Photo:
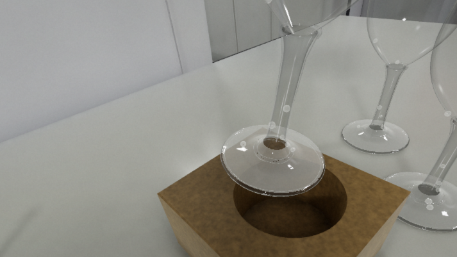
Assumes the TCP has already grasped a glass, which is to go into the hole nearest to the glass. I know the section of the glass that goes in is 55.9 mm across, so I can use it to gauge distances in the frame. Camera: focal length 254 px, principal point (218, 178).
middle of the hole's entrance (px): (287, 191)
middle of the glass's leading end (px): (271, 158)
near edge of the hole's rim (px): (287, 237)
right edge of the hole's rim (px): (346, 194)
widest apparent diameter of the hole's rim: 114 px
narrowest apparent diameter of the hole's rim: 80 px
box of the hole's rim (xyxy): [233, 157, 347, 238]
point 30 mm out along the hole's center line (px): (290, 145)
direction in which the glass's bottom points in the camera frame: [-0.01, 0.67, 0.74]
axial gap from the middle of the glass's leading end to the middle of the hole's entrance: 10.7 mm
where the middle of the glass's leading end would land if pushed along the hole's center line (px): (271, 172)
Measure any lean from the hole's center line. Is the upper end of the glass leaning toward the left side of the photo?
No
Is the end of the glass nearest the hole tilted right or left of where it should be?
left
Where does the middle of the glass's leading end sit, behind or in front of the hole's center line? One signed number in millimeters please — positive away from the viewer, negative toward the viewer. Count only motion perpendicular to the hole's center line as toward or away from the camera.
14.6
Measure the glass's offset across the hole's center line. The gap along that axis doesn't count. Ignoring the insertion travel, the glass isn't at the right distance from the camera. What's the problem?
It's too far from the camera.
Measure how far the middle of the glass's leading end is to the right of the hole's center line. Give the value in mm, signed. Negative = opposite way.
-8.9
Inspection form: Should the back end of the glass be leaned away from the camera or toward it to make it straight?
The back end should be leaned 3° away from the camera.
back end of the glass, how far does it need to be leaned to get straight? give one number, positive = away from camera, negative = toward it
+3°
